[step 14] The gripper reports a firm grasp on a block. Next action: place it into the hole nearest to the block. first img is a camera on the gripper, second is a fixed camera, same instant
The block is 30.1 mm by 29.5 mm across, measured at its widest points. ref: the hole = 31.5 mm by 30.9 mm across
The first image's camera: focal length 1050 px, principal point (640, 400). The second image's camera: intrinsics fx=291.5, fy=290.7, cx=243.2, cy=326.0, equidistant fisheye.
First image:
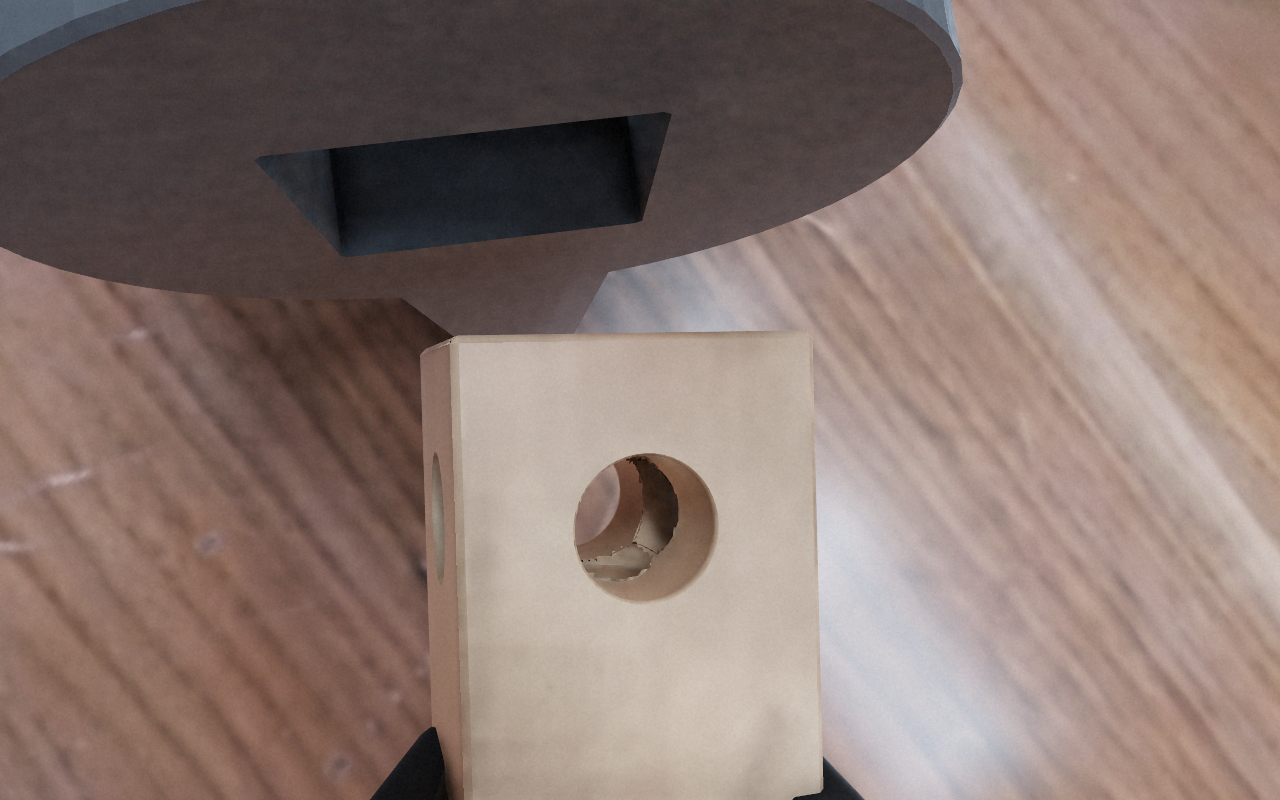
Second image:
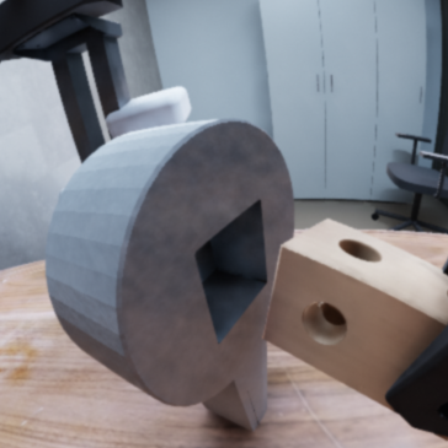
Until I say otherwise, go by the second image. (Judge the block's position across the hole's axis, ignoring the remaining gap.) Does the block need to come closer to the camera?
Yes.

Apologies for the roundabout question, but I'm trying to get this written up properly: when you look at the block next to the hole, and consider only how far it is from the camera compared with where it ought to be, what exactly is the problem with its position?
It's too far from the camera

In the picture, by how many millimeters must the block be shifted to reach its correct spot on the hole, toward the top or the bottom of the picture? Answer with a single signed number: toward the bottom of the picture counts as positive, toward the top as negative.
+3 mm

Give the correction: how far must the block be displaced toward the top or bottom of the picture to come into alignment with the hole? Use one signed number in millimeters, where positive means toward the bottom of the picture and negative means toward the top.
+3 mm

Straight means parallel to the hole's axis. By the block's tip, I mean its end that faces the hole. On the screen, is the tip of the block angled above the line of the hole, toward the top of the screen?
Yes

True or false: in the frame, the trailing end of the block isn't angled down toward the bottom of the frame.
False

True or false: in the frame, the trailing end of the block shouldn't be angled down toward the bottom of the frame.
True
